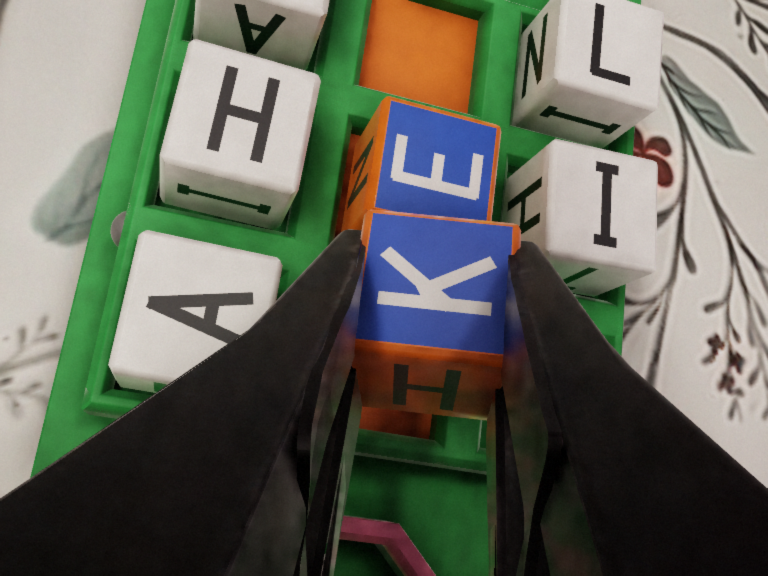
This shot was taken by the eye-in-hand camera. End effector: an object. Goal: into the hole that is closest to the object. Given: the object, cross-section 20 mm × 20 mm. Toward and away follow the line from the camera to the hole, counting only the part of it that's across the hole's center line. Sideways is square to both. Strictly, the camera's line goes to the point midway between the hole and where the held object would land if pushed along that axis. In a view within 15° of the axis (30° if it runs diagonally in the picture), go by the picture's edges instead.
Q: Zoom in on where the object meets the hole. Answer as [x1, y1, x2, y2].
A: [160, 176, 560, 576]
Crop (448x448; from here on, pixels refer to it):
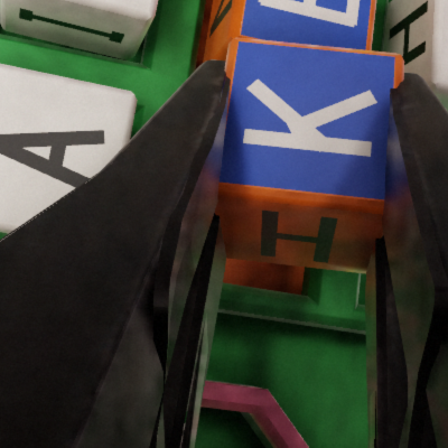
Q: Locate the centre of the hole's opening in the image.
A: x=250, y=209
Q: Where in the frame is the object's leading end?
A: x=300, y=194
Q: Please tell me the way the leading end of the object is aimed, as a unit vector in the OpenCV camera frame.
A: [0.00, 0.48, 0.88]
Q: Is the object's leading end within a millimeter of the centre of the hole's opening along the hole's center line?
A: No
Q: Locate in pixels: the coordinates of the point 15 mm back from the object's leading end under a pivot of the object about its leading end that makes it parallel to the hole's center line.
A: x=343, y=174
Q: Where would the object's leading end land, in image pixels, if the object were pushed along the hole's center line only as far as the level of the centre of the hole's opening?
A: x=263, y=210
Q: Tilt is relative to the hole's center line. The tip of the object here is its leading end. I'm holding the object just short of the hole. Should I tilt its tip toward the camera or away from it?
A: Toward the camera.
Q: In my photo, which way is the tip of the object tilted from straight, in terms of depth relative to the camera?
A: Away from the camera
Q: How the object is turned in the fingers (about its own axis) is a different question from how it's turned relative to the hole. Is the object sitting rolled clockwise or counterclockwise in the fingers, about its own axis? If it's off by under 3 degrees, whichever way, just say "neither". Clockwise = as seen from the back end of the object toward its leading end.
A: neither
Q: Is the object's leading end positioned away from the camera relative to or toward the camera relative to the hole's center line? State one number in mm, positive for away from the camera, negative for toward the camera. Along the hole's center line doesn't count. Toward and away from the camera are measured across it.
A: 1.8
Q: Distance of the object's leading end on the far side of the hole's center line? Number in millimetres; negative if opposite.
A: 1.8
